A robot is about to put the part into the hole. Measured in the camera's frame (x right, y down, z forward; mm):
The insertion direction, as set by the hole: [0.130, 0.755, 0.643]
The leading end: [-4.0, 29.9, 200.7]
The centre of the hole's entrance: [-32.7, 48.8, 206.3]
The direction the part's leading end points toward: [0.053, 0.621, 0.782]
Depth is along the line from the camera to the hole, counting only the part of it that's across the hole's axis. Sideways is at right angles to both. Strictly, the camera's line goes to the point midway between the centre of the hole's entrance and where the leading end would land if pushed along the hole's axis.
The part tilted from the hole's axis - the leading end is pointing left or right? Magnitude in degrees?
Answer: Left, 1 degree

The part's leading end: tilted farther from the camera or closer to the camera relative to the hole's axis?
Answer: Farther

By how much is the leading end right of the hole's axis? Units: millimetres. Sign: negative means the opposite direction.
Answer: 32
